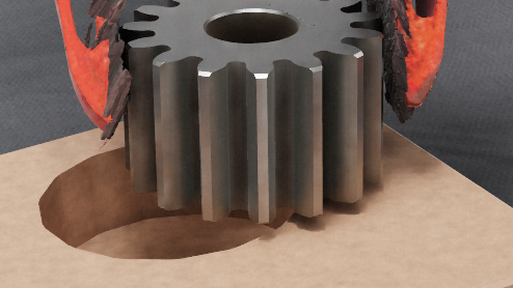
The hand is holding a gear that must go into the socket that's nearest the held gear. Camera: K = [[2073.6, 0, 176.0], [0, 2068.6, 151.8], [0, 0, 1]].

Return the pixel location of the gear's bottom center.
[254, 168]
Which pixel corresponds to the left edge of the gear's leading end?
[125, 173]
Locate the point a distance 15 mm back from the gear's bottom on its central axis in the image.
[253, 84]
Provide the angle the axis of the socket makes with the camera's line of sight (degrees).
63
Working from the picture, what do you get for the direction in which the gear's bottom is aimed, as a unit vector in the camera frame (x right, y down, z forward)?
[0.03, 0.91, 0.41]
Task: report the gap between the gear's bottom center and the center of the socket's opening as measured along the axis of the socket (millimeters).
2.9
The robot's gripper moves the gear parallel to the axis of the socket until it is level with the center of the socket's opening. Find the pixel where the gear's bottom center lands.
[255, 184]
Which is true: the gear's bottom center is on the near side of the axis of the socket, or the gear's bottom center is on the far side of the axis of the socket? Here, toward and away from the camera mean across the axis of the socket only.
Far side
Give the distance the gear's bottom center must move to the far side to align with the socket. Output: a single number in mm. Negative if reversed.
-1.6
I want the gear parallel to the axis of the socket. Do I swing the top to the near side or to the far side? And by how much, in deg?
1 degree to the near side
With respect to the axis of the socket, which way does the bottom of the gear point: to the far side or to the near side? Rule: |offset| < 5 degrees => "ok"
ok
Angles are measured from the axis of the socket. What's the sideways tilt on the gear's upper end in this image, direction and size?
Right, 3°
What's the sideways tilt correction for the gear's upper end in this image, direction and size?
Left, 3°
